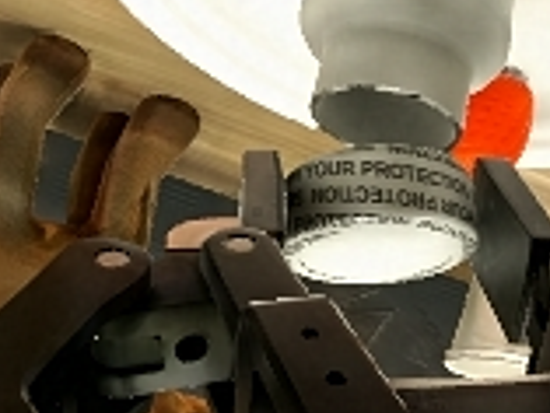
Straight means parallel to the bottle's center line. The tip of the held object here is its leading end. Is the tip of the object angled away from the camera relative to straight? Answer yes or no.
yes
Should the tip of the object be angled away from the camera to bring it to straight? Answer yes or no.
no
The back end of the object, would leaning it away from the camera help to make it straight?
Yes
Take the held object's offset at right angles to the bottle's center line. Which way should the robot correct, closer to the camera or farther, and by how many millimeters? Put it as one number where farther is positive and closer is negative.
-3.9 mm
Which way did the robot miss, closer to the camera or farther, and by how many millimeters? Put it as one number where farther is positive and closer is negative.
+3.9 mm
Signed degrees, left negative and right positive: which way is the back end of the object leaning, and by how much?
+15°
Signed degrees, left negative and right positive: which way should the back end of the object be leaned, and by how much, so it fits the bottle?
-15°
